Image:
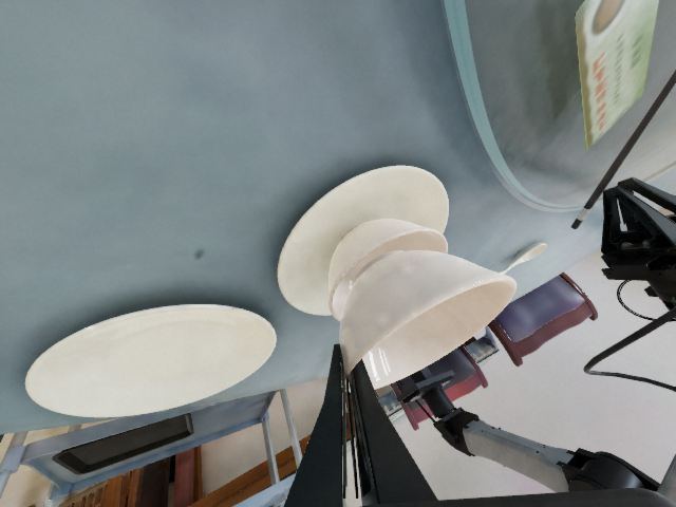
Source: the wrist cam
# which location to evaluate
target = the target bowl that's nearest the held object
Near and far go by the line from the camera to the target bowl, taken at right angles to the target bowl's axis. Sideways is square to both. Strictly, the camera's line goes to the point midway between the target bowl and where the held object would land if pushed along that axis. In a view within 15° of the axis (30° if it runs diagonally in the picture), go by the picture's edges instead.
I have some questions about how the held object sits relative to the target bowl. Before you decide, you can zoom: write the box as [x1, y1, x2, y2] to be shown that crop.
[210, 120, 500, 410]
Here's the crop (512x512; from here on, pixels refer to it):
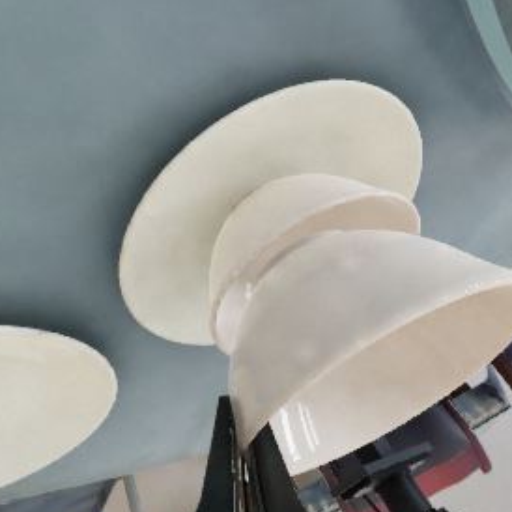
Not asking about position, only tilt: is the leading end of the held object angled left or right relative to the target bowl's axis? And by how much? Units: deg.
1.2 degrees right
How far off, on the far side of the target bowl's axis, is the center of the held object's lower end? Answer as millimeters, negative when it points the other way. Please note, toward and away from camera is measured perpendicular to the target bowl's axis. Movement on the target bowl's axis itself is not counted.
-27.1
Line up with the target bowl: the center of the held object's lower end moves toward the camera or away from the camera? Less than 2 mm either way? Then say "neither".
Away
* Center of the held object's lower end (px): (304, 275)
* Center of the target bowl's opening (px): (319, 288)
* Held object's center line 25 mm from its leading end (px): (338, 323)
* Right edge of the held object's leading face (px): (356, 240)
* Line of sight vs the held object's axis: 60.1 degrees
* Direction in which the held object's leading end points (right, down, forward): [-0.38, -0.66, 0.65]
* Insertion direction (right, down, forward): [-0.40, -0.65, 0.65]
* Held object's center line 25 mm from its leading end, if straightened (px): (339, 323)
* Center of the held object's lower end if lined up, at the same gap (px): (325, 296)
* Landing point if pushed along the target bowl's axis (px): (298, 267)
